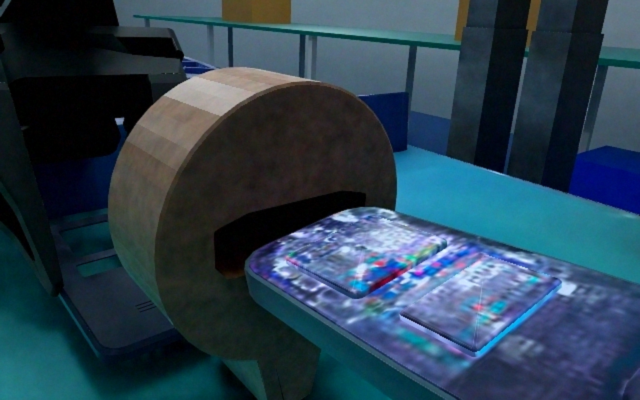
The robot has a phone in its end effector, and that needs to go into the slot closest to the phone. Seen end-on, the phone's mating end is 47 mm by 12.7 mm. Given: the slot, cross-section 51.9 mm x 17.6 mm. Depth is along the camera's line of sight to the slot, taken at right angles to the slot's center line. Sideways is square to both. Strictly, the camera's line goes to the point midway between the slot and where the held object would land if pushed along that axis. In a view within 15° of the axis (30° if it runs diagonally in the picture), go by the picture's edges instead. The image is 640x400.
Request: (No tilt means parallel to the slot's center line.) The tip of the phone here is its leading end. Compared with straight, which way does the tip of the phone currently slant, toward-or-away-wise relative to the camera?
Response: Away from the camera
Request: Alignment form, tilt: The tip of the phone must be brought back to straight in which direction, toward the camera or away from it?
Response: The tip must be brought back 4° toward the camera.
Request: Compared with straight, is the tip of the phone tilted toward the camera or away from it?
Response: The tip is tilted 4° away from the camera.
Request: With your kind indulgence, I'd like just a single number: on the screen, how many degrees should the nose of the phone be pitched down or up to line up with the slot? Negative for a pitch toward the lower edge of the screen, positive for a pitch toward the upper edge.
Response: +4°
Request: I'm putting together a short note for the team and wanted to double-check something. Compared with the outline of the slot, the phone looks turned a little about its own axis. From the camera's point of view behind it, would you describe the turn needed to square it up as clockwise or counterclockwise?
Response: Clockwise
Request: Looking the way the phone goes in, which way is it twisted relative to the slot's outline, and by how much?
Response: Counterclockwise, 8°
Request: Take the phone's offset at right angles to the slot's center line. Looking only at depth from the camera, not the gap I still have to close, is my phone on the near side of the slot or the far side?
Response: It's on the far side.
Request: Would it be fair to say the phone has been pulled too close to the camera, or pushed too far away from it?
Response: pushed
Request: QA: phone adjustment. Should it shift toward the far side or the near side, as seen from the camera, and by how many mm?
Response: Near side, 1 mm
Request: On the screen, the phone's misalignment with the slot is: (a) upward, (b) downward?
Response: (b) downward
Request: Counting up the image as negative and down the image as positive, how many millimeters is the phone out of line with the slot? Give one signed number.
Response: +2 mm
